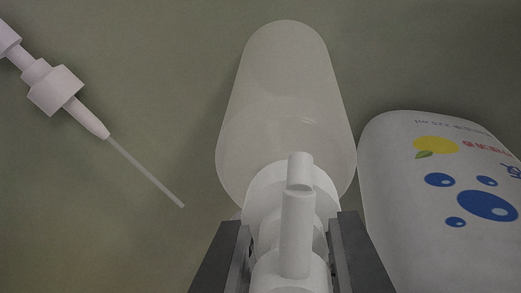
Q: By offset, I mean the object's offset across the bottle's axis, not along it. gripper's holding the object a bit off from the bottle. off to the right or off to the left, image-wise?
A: to the right
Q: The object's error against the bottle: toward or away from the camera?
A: Toward
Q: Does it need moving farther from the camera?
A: Yes.
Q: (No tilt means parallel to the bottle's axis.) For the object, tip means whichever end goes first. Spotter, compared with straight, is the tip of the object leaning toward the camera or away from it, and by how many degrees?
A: Away from the camera, 13°
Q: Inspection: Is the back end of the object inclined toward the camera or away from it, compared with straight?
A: The back end is inclined 13° toward the camera.
